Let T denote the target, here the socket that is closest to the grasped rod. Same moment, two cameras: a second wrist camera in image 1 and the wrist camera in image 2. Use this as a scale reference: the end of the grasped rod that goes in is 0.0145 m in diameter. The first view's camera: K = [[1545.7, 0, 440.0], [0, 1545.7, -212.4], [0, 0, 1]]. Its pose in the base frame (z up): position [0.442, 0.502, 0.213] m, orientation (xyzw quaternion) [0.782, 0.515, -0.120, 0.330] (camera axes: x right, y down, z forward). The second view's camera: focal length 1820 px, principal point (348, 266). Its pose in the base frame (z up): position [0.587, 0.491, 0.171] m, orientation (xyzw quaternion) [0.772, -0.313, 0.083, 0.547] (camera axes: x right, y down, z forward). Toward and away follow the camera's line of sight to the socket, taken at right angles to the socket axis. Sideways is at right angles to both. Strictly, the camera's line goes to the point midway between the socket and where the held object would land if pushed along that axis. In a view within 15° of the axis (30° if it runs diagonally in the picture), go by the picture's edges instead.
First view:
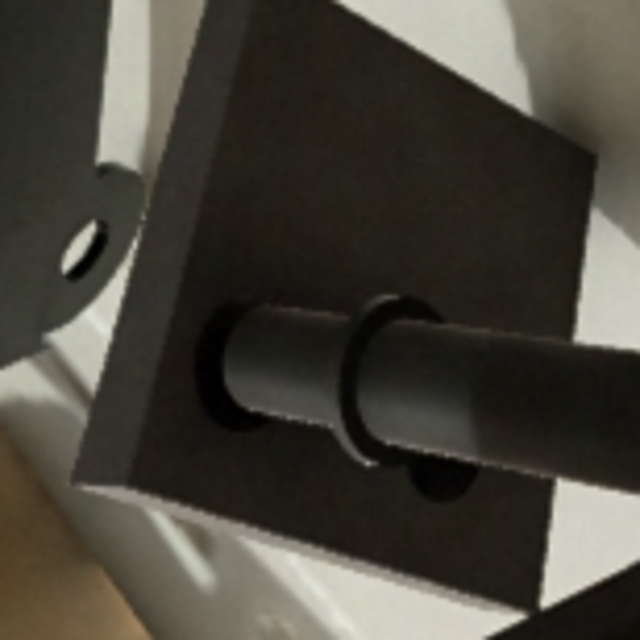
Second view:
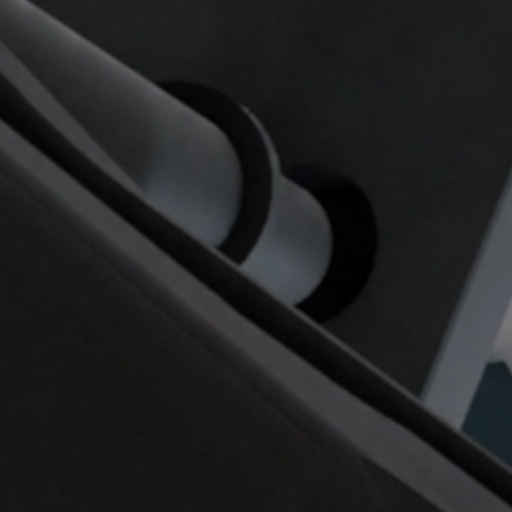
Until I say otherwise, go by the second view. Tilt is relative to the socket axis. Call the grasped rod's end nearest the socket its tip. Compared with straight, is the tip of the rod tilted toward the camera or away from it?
The tip is tilted 7° away from the camera.
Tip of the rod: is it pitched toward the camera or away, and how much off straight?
Away, 7°
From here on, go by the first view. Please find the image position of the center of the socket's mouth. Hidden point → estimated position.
(244, 363)
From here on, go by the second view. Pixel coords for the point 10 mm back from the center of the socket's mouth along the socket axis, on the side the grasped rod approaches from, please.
(259, 225)
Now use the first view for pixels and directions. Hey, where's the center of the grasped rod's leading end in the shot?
(263, 357)
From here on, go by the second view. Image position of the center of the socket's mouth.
(298, 245)
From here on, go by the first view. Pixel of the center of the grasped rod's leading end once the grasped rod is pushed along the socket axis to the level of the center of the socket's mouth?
(237, 358)
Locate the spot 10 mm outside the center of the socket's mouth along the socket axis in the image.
(289, 362)
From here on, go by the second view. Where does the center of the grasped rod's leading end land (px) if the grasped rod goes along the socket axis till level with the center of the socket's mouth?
(290, 257)
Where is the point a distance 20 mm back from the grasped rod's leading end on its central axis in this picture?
(201, 211)
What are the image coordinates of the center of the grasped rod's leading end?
(268, 246)
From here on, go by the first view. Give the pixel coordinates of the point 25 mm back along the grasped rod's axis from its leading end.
(377, 376)
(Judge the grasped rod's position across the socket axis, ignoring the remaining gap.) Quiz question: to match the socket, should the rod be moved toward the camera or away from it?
Away from it
